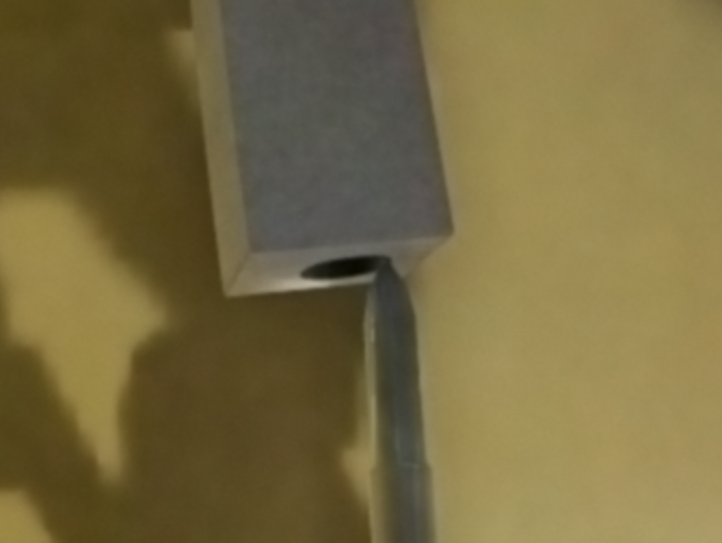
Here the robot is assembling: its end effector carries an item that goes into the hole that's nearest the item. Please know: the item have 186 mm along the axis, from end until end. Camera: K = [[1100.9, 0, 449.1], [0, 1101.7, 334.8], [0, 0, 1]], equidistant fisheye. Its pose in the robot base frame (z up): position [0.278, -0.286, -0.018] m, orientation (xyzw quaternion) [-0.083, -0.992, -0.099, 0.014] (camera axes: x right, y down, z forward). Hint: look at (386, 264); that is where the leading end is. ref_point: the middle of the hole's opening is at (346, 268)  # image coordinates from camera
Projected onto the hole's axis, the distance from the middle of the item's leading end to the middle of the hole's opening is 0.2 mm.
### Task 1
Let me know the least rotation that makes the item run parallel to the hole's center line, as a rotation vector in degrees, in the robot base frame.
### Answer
[-2, -2, 5]
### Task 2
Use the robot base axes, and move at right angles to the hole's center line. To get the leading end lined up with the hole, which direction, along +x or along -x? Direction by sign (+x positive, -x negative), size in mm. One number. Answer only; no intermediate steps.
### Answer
4.2
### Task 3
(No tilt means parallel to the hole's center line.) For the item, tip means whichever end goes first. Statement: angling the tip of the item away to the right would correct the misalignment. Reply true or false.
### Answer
false
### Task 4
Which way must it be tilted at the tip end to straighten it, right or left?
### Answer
left
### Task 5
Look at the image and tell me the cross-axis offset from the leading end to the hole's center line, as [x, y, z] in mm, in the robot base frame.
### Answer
[4.2, -0.2, 0.7]
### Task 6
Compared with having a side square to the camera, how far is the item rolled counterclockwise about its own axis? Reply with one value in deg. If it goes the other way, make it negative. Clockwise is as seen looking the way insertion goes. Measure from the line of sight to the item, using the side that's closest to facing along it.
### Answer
-18
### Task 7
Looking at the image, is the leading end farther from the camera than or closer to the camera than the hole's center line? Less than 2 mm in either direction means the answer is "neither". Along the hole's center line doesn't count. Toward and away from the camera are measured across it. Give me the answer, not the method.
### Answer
neither
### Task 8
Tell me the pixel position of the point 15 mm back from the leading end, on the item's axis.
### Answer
(395, 405)
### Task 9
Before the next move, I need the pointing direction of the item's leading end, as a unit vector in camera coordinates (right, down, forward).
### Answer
[-0.07, -0.98, 0.17]
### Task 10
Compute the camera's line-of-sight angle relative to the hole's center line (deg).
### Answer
78
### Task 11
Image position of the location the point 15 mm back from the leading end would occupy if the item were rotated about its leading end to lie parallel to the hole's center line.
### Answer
(408, 403)
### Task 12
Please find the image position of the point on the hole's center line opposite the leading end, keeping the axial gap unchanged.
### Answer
(346, 270)
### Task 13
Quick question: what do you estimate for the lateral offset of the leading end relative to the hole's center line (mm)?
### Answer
4.3
